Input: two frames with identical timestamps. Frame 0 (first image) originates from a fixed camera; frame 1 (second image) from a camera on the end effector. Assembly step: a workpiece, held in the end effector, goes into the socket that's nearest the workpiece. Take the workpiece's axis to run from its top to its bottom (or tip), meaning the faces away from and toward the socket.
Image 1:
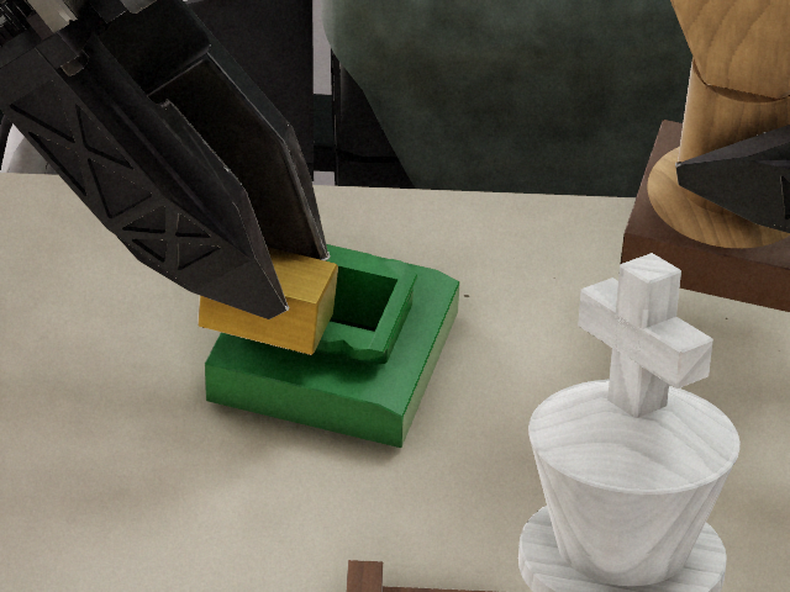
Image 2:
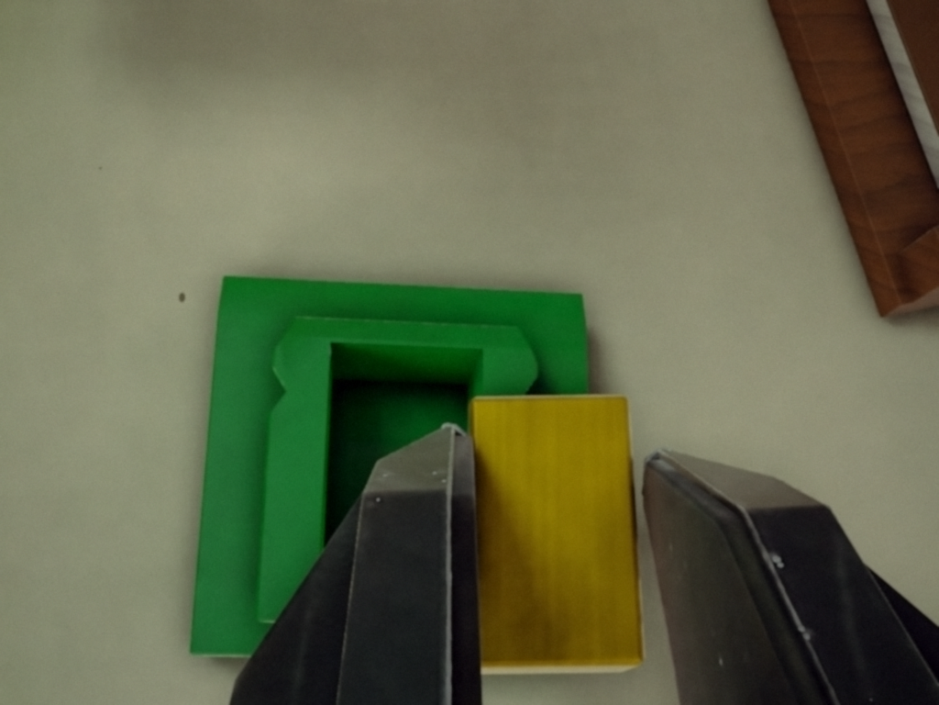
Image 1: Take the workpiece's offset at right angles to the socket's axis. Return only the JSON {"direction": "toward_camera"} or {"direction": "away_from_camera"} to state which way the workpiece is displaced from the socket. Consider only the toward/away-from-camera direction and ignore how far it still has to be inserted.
{"direction": "toward_camera"}
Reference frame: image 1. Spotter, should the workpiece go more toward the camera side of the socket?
No
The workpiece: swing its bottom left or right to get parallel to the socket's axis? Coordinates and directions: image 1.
right
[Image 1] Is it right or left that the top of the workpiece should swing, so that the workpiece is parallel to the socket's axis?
left
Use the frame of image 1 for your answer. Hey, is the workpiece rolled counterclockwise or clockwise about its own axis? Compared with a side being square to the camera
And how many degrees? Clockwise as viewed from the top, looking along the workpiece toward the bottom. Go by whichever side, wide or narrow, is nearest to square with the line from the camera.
14 degrees clockwise
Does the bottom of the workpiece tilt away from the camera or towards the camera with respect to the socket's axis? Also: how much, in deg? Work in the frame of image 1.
6 degrees towards
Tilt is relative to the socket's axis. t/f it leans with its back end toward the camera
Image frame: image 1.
false
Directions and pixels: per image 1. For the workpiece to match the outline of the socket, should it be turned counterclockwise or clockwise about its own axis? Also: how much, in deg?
1 degree clockwise
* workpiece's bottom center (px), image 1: (265, 321)
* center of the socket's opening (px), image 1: (326, 291)
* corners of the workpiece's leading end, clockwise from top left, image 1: (219, 286), (333, 314), (312, 357), (196, 328)
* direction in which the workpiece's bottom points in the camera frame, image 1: [-0.10, 0.79, 0.61]
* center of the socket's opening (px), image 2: (403, 464)
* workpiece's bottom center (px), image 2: (545, 547)
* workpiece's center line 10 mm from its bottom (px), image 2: (551, 532)
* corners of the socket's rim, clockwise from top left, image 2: (329, 340), (484, 347), (481, 594), (316, 591)
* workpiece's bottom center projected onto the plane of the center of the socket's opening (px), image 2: (542, 549)
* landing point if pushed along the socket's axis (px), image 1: (265, 329)
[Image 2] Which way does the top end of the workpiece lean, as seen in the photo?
Left
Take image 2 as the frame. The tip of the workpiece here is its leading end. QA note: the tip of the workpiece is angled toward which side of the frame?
Right
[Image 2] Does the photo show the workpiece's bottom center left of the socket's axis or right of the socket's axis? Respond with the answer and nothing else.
right
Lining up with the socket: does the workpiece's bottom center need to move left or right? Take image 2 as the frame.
left
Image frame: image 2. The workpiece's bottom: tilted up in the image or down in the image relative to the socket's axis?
down
